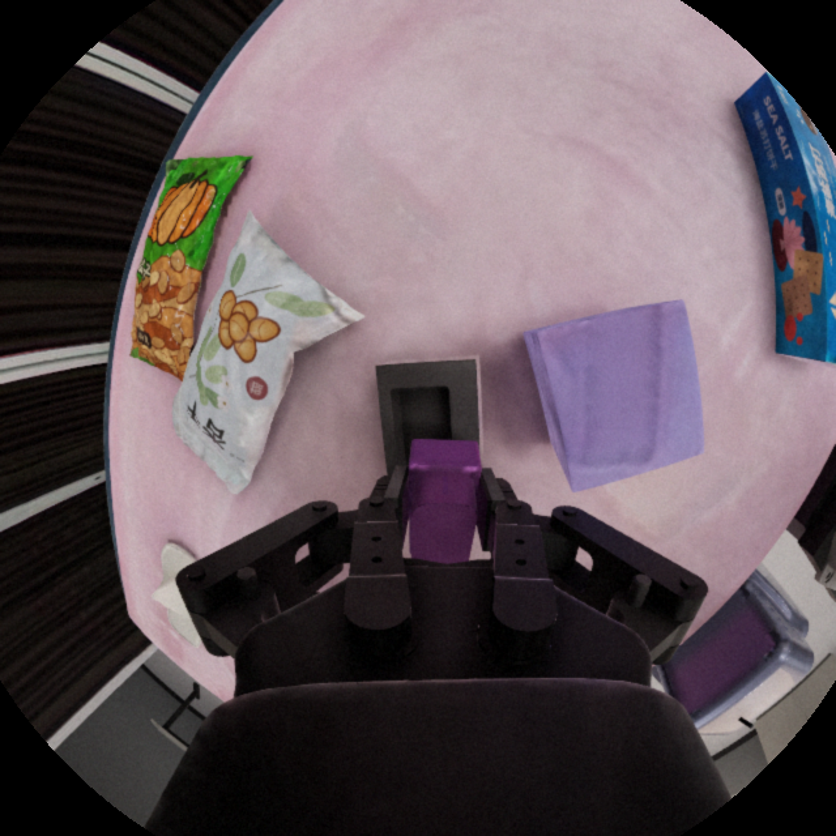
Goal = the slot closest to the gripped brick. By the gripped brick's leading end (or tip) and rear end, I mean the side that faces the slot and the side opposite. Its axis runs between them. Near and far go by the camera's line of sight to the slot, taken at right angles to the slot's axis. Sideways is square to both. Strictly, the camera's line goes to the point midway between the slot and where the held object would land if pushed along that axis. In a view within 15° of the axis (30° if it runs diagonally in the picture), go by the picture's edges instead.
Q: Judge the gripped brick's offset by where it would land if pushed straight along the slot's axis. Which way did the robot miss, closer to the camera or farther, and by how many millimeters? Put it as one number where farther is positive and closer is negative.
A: +10.3 mm
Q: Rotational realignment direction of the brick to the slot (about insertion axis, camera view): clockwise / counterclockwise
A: counterclockwise
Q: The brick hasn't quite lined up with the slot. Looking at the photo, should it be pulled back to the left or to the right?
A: It should be pulled back to the left.
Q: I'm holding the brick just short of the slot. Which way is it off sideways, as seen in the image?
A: Right.
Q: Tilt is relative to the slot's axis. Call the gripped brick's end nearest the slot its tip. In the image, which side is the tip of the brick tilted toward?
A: Left
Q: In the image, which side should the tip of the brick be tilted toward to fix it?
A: Right
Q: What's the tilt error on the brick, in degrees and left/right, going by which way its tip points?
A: 15° left
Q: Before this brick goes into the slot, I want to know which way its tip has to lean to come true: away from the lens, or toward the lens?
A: Away from the lens
